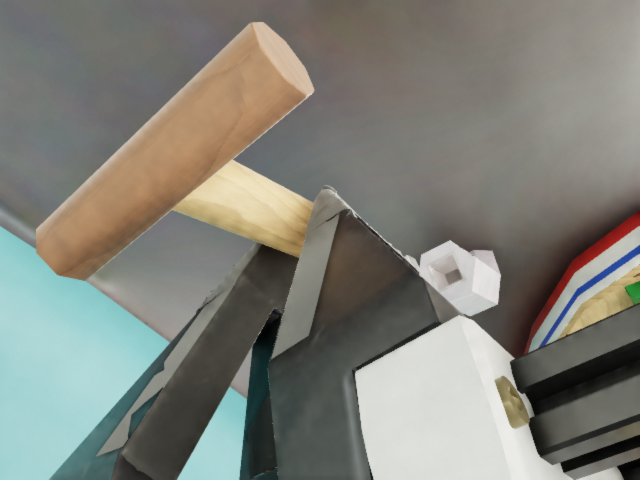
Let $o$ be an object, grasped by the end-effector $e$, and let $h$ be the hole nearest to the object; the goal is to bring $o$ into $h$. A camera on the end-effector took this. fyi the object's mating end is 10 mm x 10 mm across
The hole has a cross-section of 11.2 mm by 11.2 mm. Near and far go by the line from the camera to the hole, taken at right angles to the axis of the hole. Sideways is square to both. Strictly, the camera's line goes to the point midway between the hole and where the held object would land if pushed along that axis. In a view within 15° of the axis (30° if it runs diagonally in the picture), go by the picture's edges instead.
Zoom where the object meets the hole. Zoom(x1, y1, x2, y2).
zoom(390, 240, 520, 370)
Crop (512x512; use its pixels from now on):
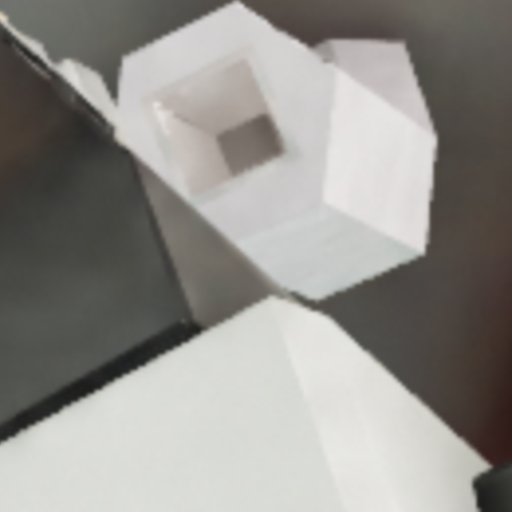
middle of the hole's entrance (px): [219, 127]
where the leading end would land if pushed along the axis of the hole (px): [223, 213]
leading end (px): [92, 156]

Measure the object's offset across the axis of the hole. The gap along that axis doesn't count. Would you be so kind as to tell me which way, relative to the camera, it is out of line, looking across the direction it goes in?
Toward the camera

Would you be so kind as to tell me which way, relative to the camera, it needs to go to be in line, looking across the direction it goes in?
Away from the camera
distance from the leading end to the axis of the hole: 9.1 mm
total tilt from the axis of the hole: 4 degrees
